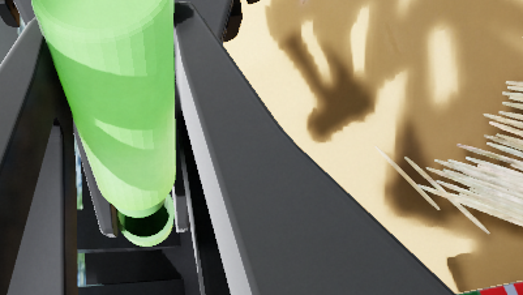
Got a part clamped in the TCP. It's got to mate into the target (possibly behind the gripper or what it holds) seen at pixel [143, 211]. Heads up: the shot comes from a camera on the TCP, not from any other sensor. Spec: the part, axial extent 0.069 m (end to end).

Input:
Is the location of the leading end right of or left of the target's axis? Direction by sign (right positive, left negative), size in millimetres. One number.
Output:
-0.3
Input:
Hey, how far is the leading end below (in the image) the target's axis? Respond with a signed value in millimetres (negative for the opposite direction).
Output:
-1.8
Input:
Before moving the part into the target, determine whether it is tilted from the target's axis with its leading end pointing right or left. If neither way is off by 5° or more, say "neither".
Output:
neither
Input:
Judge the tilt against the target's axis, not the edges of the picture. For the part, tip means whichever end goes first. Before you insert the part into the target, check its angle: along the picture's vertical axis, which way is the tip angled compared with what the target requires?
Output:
Down
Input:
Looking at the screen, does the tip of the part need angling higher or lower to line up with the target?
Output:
Higher
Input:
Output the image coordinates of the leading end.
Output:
(138, 190)
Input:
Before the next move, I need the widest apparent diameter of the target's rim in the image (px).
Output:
52 px
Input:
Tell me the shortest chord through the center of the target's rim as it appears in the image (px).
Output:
51 px
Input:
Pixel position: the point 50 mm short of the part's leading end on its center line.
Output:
(116, 68)
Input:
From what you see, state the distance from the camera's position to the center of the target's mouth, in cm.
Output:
14.9 cm
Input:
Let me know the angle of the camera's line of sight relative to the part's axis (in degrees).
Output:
24°
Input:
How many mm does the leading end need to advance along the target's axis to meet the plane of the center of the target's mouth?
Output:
Unclear from nearly end-on: about 13 to 28 mm. A look from the side would settle it.
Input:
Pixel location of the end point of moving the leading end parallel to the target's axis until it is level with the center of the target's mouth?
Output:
(142, 205)
